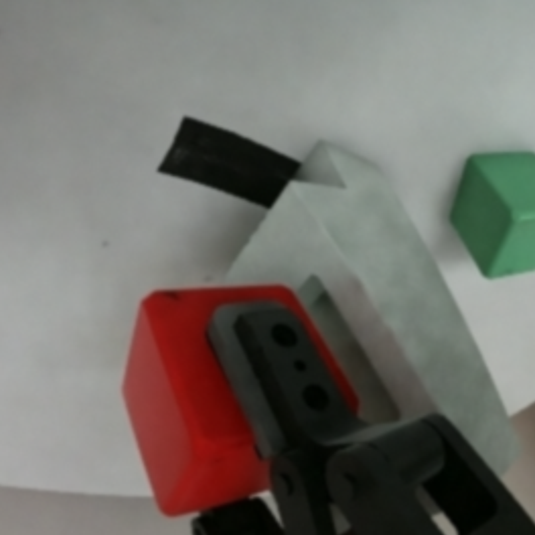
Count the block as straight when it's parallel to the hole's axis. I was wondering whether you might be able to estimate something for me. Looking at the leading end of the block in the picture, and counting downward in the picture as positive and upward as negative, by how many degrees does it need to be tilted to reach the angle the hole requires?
-5°

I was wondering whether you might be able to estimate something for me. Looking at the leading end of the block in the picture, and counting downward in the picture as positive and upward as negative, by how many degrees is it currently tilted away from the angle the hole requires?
+5°

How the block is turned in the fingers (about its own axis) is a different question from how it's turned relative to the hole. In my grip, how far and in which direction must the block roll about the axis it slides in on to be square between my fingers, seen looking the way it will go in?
7° clockwise

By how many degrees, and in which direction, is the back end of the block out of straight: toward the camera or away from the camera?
7°, away from the camera

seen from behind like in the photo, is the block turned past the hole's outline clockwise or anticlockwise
anticlockwise

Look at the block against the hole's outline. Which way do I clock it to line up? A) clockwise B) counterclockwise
A

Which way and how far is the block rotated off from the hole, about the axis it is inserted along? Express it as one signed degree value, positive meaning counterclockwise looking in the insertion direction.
+8°
